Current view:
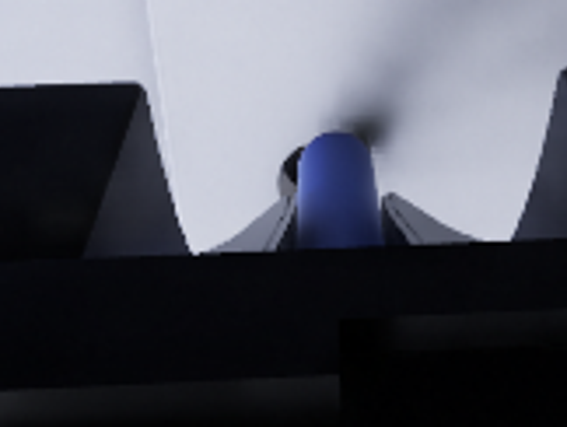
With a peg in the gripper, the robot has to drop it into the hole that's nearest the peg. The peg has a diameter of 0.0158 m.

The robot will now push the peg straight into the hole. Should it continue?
Not yet. Shift the peg 4 mm to the left and 6 mm away from the viewer. Then guide it straight in.

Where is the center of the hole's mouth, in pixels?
(316, 182)

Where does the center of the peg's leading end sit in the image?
(336, 168)

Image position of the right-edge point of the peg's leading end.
(373, 165)

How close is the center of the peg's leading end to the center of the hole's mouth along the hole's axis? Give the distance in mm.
7 mm

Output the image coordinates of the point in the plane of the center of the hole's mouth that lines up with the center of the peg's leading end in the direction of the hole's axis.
(334, 153)
